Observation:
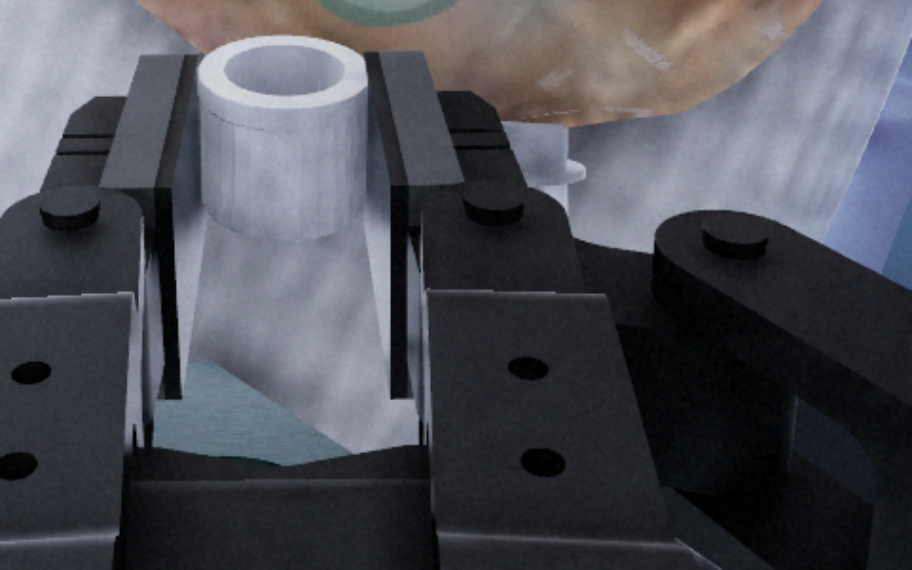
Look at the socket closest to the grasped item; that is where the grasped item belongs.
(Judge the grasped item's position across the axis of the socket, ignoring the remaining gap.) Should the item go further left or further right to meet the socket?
left
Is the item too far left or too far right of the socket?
right
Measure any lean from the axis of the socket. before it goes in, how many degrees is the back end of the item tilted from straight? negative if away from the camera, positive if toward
+19.8°
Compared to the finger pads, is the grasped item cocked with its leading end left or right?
left
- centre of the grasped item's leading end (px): x=283, y=200
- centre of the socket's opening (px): x=221, y=487
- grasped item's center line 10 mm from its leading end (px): x=284, y=122
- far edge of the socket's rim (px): x=223, y=455
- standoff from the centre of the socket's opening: 0.0333 m
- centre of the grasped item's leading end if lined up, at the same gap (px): x=222, y=199
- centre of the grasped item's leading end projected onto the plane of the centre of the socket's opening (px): x=281, y=489
